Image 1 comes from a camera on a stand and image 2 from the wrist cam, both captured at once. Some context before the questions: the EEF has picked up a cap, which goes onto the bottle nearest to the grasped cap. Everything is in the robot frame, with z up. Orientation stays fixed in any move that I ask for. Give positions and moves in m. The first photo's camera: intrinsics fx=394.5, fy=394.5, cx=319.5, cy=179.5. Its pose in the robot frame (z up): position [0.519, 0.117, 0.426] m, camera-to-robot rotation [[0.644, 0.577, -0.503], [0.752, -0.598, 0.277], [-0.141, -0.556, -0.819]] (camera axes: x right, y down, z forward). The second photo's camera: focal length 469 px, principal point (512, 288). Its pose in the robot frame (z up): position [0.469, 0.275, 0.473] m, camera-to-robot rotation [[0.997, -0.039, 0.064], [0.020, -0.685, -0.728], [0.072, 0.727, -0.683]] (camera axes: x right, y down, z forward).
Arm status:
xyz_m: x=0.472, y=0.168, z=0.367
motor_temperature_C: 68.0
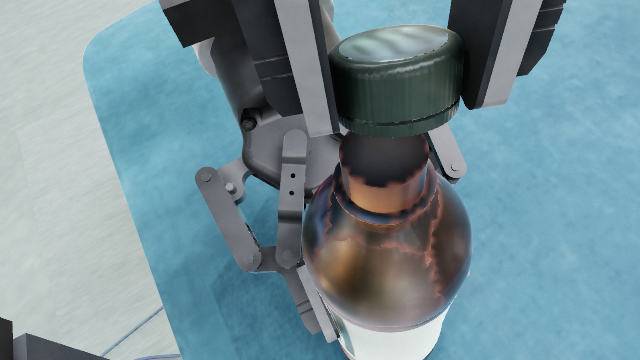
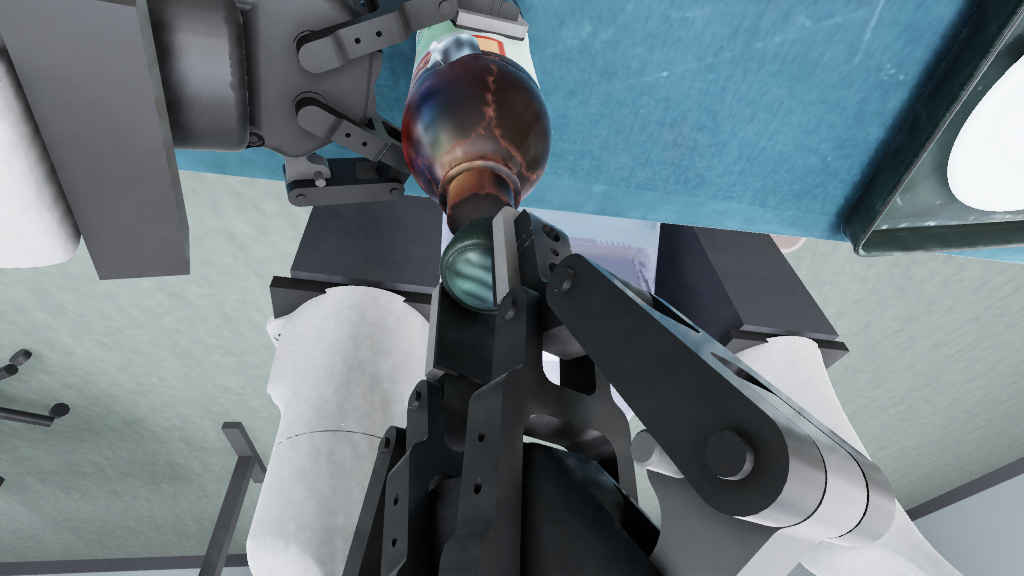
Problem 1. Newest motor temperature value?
68.0 C
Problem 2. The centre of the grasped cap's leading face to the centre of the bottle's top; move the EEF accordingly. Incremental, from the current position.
x=-0.004, y=-0.001, z=-0.019
